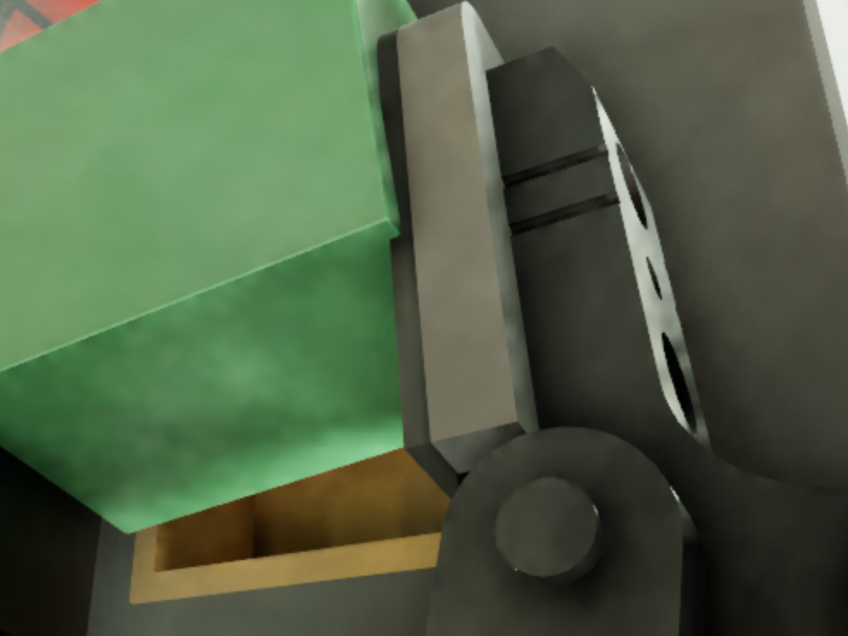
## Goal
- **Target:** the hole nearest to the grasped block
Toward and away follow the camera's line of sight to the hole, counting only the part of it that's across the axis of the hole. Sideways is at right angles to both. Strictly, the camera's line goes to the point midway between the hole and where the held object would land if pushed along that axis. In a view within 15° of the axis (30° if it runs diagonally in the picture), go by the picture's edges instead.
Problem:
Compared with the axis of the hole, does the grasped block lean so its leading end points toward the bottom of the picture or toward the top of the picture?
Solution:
down

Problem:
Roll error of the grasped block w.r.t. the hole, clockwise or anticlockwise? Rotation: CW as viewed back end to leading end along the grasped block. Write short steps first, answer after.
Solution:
Across its leading end, its midline runs from (130, 358) to (488, 222)
Matched to the hole, that would run from (133, 329) to (491, 253)
So it's rolled about 10° anticlockwise
=> anticlockwise

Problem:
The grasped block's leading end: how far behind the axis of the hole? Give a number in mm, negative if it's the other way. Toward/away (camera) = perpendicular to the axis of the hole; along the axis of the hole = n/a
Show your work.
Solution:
Leading end at (298, 294), hole at (338, 332)
Gap along the axis ≈ 5.1 mm
Pushed straight in, it lands at (327, 316)
Its miss has a component of 17.7 px away from the viewer
Scale that way ≈ 8.0 px/mm
Offset = 17.7 / 8.0 = 2.2 mm
=> 2.2

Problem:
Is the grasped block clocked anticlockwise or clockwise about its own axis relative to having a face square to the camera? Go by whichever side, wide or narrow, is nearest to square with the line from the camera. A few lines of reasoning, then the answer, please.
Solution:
Across its leading end, its midline runs from (130, 358) to (488, 222)
Square to the camera, that would run from (148, 428) to (448, 159)
So it's rolled about 28° clockwise
=> clockwise

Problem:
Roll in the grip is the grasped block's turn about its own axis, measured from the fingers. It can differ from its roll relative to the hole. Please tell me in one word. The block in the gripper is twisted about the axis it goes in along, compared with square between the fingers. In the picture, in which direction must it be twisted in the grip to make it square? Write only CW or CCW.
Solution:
CW

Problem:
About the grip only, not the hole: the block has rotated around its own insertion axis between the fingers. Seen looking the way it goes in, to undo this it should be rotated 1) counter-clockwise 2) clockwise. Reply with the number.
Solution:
2
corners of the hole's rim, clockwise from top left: (187, 206), (524, 89), (558, 515), (153, 572)
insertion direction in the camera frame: [0.60, 0.45, 0.66]
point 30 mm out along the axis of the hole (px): (132, 181)
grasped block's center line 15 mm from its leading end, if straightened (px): (199, 221)
